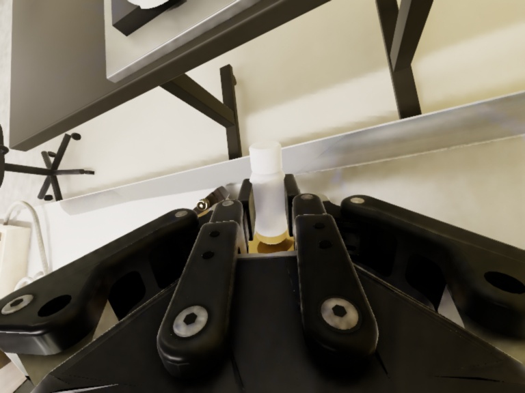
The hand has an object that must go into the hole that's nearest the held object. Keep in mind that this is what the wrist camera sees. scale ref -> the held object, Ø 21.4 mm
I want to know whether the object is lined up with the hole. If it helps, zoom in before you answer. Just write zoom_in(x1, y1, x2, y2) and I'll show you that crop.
zoom_in(150, 130, 310, 290)
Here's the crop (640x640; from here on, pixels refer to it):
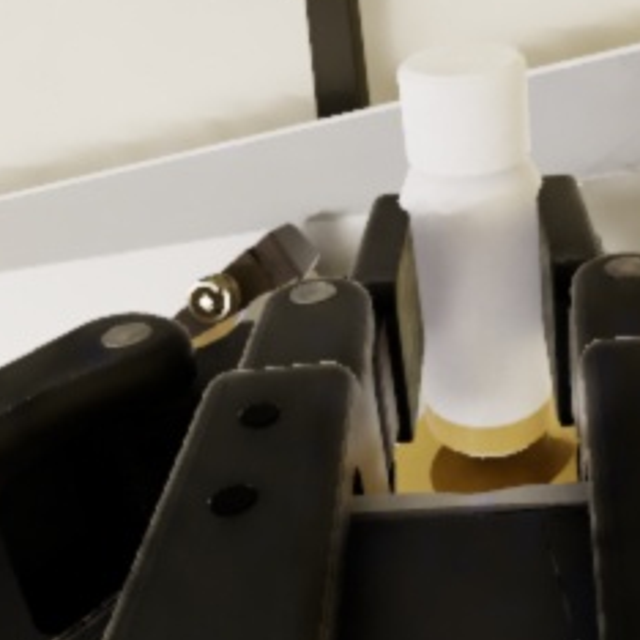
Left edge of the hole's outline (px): (430, 482)

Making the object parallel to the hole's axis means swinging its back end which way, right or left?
Left

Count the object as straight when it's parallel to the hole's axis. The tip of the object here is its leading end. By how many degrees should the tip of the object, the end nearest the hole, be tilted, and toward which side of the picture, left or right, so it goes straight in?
13.7° to the right

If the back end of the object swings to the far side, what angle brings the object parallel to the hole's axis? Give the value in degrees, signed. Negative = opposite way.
7.1

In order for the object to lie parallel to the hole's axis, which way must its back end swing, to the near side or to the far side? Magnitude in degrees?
Far side, 7.1 deg
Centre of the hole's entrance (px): (502, 453)
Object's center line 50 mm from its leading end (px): (468, 148)
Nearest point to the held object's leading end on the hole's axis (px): (489, 421)
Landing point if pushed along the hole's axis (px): (503, 452)
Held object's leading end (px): (490, 421)
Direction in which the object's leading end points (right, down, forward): [0.09, 0.87, 0.49]
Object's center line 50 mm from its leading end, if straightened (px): (382, 157)
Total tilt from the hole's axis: 15.4 deg
